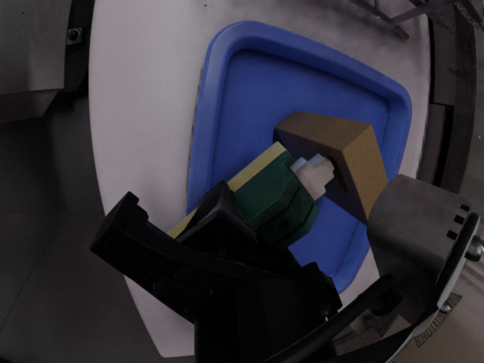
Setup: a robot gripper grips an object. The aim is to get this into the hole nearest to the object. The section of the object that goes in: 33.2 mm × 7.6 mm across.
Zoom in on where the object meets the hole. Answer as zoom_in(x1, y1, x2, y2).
zoom_in(220, 90, 410, 280)
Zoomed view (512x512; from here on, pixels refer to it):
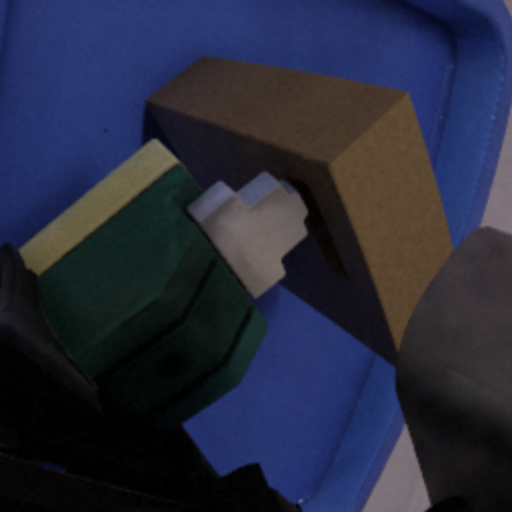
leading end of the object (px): [296, 195]
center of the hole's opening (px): [320, 230]
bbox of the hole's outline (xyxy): [286, 174, 350, 281]
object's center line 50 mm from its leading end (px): [140, 321]
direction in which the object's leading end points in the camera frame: [0.76, -0.62, -0.17]
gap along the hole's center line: 2.8 mm
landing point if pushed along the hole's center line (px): [304, 188]
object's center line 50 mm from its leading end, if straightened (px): [141, 325]
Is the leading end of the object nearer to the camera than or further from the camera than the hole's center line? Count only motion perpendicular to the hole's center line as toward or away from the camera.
nearer
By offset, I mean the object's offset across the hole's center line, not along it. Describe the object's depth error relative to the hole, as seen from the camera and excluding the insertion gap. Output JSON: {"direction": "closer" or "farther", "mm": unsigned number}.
{"direction": "closer", "mm": 10.5}
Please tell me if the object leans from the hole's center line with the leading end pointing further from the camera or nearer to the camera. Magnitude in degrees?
nearer, 10°
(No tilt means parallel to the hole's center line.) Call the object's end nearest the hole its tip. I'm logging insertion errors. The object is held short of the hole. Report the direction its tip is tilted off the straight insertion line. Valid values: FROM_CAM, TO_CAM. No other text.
TO_CAM
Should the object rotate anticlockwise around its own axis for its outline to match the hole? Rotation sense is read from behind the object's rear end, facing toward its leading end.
yes
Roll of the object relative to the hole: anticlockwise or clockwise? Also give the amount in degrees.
clockwise, 7°
